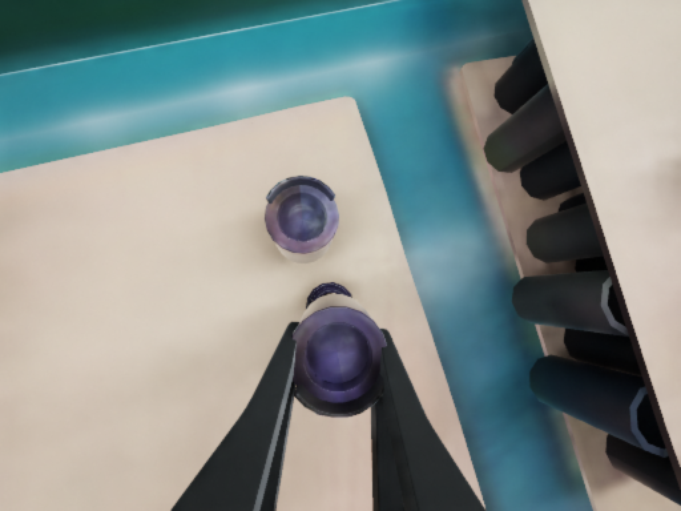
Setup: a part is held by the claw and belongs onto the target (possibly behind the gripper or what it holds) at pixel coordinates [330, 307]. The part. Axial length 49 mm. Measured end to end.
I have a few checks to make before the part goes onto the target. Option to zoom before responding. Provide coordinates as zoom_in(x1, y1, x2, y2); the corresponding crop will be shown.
zoom_in(250, 270, 400, 420)
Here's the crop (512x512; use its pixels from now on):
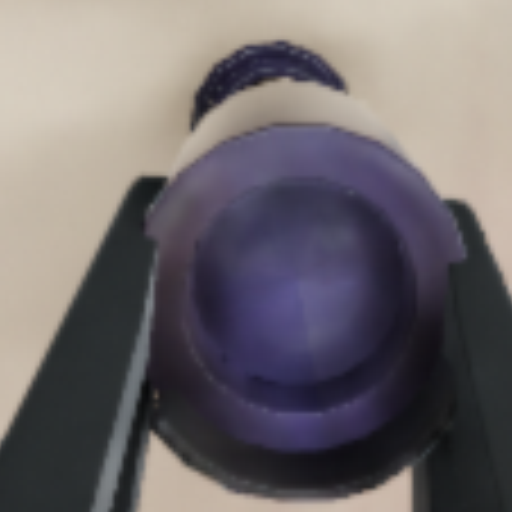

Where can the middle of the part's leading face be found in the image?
(290, 199)

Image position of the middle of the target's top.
(275, 126)

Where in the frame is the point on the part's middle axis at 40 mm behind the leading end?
(299, 286)

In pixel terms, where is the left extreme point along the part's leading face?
(169, 199)

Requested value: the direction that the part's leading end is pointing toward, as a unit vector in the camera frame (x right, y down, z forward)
[-0.04, 0.03, 1.00]

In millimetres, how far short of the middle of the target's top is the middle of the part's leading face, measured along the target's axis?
Hard to tell when looking along the axis: probably 16 to 33 mm. A side view would settle it.

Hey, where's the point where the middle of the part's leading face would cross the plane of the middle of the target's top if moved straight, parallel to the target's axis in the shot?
(278, 184)

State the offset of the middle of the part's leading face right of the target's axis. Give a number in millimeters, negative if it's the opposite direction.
0.5

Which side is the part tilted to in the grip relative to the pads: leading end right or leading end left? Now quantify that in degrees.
0°

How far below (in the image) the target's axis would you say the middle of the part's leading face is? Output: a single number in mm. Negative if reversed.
8.4

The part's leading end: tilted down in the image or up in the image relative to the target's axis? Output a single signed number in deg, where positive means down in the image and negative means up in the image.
-5

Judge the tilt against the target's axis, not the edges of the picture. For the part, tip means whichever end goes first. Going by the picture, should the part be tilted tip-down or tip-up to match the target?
tip-down

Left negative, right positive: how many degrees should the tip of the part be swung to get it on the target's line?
-4°

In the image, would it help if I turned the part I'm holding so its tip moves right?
No

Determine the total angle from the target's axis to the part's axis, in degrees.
6°
